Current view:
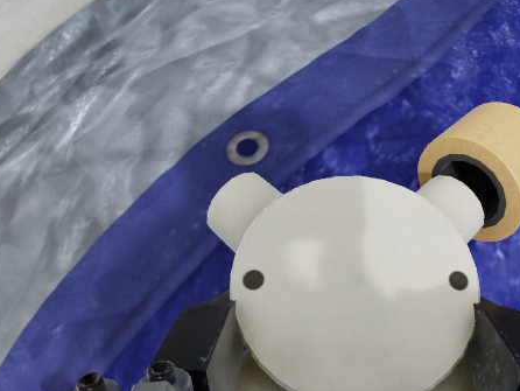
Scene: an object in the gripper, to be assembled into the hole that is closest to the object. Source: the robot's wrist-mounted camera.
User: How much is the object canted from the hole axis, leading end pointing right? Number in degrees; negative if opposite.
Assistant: +1
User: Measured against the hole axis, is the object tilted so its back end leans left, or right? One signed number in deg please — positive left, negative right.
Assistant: +1
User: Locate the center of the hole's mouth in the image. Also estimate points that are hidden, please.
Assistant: (467, 192)
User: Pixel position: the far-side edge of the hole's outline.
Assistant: (451, 209)
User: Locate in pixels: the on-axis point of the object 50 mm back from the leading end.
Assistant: (361, 297)
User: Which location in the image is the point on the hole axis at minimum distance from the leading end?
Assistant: (458, 201)
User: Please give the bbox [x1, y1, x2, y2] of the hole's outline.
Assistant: [437, 160, 498, 222]
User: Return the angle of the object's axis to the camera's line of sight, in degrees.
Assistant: 53°
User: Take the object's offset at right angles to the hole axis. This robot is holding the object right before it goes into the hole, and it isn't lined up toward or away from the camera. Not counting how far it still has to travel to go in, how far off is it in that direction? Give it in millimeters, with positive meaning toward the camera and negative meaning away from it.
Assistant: -1.6 mm
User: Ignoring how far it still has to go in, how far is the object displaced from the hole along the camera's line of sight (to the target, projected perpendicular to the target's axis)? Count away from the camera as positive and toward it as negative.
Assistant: +1.6 mm
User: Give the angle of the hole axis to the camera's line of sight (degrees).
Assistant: 44°
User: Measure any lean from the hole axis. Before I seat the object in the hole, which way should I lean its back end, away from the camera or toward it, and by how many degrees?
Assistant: Toward the camera, by 7 degrees.
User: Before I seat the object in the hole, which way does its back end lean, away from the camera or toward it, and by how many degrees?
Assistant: Away from the camera, by 7 degrees.
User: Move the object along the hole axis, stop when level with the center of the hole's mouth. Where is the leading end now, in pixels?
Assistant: (465, 194)
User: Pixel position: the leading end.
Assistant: (455, 203)
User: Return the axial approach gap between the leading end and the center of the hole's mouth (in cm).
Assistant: 0.70 cm
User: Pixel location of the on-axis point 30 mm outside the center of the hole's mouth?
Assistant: (422, 238)
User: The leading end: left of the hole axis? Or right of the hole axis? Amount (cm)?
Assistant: Left, 0.01 cm
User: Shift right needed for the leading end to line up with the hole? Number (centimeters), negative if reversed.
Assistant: +0.01
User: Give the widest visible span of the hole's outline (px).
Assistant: 71 px
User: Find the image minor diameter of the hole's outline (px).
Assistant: 49 px
